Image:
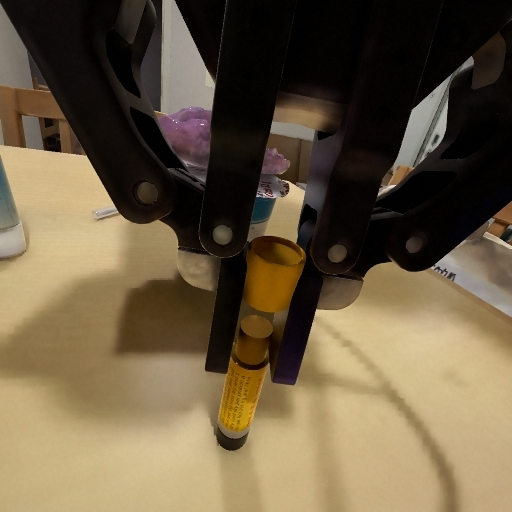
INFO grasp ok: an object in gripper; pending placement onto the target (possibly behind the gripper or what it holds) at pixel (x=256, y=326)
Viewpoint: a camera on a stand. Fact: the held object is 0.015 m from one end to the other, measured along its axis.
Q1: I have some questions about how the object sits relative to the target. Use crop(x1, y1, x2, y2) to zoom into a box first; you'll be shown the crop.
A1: crop(180, 190, 380, 390)
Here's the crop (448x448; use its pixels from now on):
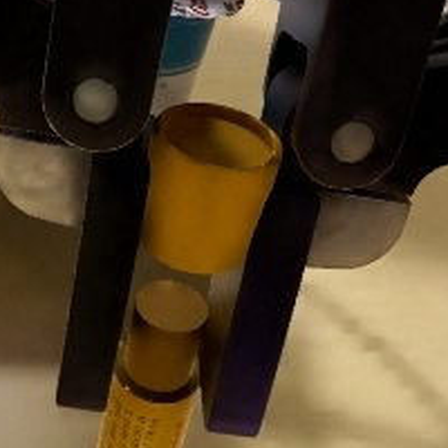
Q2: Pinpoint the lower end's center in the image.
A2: (193, 233)
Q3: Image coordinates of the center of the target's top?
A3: (172, 305)
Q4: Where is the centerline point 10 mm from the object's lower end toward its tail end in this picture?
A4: (209, 170)
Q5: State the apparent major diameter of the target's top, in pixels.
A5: 74
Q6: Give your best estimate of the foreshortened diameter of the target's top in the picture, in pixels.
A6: 50
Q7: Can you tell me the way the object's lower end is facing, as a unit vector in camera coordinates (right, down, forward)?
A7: [-0.18, 0.83, 0.52]
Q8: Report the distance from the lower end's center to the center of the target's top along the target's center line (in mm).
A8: 19.7
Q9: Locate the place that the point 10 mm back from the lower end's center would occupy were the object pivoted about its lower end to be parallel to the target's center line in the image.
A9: (209, 166)
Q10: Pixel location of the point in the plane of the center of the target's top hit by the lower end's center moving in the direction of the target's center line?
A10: (166, 344)
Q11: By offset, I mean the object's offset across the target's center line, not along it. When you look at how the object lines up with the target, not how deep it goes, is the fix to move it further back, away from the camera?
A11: Yes
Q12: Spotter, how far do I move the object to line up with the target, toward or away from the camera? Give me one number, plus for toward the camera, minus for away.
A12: -8.5 mm
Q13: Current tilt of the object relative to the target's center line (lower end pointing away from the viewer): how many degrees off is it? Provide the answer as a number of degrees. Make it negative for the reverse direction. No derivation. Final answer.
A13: 5
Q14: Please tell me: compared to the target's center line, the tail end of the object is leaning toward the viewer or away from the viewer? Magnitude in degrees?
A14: 5° toward
